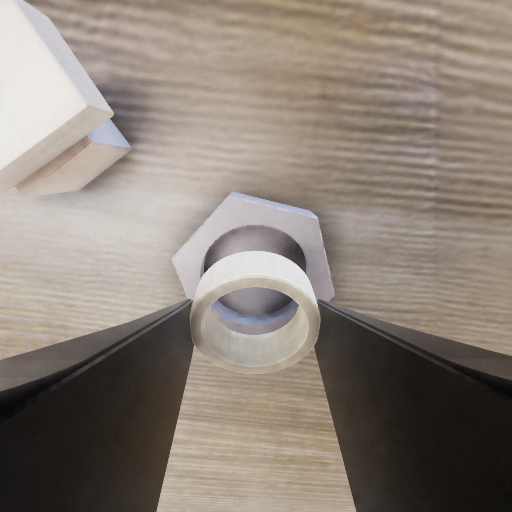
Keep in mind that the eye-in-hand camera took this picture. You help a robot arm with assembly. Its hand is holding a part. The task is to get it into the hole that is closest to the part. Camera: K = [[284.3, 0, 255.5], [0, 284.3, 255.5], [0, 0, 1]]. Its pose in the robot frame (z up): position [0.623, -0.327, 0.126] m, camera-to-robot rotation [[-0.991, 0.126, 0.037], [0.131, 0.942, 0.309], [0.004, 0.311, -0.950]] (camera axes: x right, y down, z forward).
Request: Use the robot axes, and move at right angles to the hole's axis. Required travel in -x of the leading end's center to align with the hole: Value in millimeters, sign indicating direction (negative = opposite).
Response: 1

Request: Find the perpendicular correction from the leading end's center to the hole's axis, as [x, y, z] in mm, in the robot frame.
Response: [-0.5, -2.2, 0.0]

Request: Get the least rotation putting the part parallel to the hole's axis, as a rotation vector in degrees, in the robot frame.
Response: [11, -1, 0]

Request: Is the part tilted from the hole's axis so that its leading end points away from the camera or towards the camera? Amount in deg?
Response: 11 degrees towards

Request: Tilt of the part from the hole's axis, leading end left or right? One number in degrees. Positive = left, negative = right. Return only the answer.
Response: 1

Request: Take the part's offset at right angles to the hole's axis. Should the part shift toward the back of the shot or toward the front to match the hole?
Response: Toward the front

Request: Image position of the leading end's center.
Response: (254, 301)

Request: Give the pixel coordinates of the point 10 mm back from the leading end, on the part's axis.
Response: (254, 320)

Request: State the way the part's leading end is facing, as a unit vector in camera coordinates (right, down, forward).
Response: [-0.01, -0.49, 0.87]

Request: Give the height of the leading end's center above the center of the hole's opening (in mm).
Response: 16

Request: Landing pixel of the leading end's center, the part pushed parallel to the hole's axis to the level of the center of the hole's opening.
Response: (254, 283)
